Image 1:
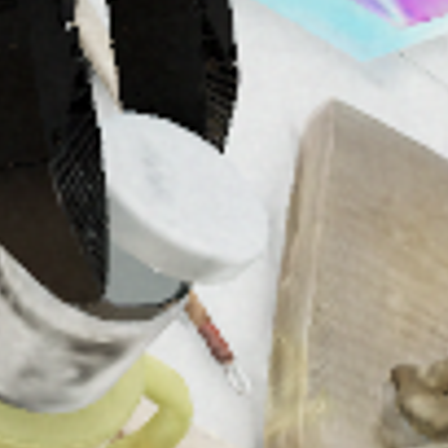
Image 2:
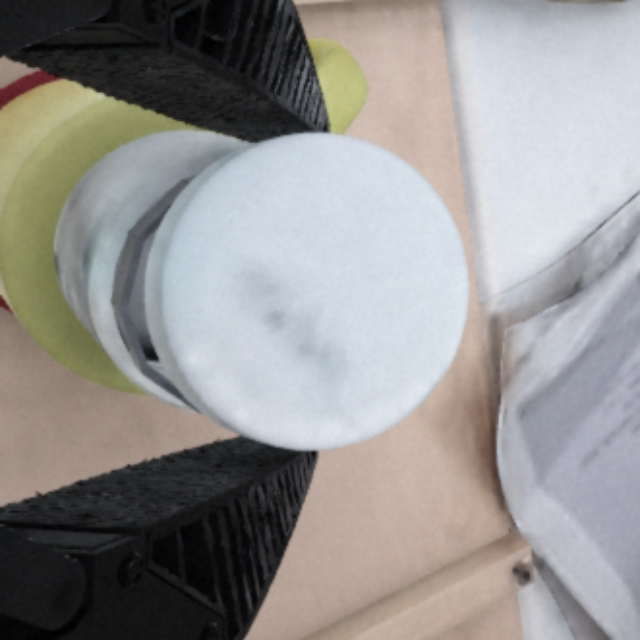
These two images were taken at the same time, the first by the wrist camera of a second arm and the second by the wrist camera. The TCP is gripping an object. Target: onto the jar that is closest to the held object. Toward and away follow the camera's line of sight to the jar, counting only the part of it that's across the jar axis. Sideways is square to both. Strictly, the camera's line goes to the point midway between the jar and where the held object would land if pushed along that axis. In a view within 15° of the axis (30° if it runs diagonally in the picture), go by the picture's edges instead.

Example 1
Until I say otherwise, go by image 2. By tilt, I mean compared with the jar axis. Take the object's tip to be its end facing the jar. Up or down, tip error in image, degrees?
Down 11°

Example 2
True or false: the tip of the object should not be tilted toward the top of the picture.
False

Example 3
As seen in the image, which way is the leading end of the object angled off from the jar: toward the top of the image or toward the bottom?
bottom

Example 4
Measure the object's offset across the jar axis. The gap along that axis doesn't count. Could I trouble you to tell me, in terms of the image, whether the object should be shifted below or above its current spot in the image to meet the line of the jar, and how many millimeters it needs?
Below, 5.4 mm

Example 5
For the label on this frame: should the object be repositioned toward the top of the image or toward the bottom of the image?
Bottom

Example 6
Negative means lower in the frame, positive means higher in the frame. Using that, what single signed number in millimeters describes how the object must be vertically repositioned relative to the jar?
-5.4 mm

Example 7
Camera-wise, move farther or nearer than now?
Nearer

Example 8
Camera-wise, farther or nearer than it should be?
Farther

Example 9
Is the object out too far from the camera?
Yes
